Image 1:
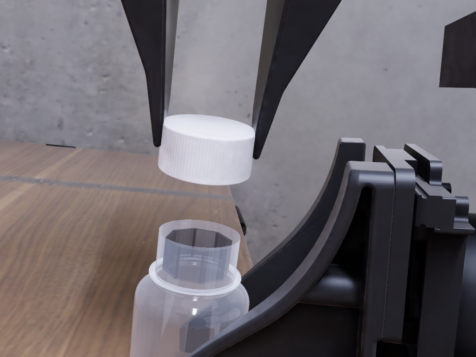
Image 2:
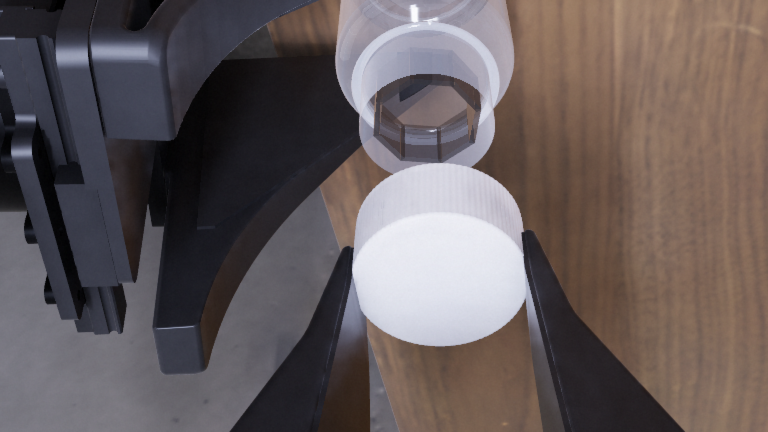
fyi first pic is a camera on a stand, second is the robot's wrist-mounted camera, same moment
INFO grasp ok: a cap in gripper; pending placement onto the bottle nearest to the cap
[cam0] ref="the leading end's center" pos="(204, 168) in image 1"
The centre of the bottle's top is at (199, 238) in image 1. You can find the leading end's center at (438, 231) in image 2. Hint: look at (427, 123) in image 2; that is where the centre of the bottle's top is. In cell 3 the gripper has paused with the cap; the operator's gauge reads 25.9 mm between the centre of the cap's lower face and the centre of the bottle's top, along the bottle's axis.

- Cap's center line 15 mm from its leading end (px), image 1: (209, 132)
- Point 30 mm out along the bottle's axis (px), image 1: (207, 163)
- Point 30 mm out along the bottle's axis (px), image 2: (431, 211)
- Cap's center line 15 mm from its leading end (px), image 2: (439, 275)
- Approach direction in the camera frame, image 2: [0.01, -0.70, 0.72]
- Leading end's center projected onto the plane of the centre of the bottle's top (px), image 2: (434, 156)
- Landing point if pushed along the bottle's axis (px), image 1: (198, 230)
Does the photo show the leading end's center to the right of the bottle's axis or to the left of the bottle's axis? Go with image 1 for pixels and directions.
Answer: Left
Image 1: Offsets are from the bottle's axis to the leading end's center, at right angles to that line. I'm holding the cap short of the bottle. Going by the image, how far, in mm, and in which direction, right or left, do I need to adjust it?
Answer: 0.8 mm, right
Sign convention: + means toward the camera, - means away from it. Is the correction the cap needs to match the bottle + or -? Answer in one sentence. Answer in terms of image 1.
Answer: The correction is +.
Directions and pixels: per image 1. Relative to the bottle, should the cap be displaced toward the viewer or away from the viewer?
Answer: Toward the viewer
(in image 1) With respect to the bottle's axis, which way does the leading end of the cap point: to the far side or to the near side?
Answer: Far side
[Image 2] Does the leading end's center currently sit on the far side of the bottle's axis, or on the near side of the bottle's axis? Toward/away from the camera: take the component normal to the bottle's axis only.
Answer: Far side
